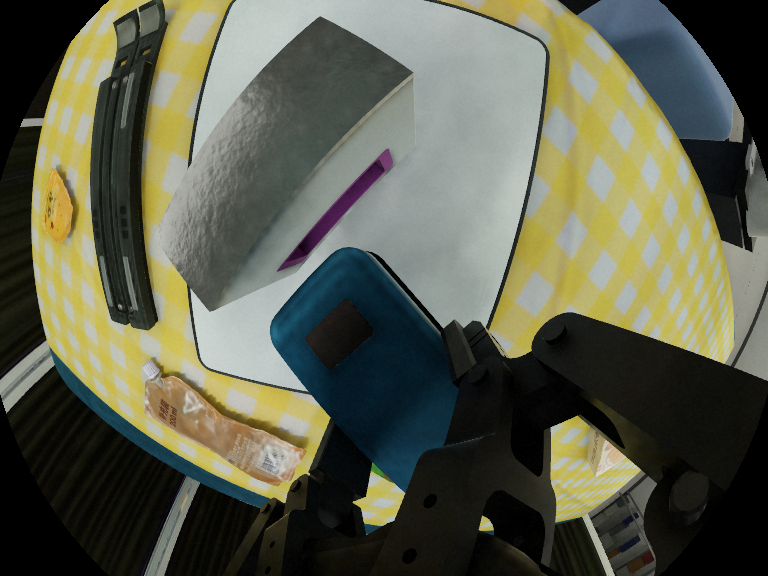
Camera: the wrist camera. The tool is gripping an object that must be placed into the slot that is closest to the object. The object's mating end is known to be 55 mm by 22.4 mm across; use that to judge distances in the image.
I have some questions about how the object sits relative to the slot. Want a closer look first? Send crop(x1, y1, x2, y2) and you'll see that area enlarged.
crop(120, 70, 520, 470)
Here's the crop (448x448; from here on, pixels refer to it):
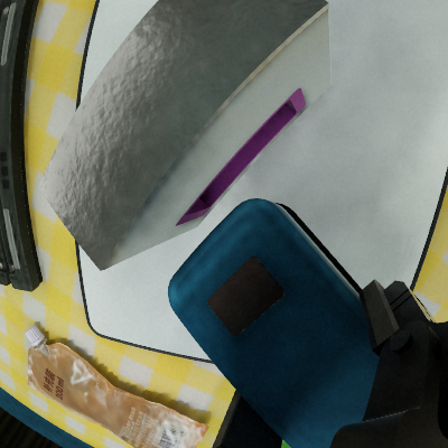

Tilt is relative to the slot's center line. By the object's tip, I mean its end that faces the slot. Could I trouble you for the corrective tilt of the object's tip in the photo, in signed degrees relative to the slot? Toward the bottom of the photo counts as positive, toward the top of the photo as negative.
+5.0°

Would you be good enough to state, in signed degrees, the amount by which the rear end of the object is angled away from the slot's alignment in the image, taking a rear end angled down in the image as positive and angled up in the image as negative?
+5.0°

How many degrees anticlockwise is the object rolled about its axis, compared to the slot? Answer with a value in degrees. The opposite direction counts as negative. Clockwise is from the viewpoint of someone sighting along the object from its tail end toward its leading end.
-0.4

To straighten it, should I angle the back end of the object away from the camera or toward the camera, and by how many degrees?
Away from the camera, 12.4 degrees

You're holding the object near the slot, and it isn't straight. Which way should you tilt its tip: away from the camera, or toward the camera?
toward

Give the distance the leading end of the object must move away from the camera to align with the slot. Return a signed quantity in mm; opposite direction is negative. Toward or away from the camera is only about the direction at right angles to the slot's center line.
1.8
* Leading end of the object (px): [216, 240]
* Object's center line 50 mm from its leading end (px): [304, 347]
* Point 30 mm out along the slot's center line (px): [299, 215]
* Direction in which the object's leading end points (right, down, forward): [-0.65, -0.75, 0.14]
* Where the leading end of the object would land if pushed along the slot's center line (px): [188, 212]
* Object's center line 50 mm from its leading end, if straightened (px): [312, 332]
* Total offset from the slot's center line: 28.3 mm
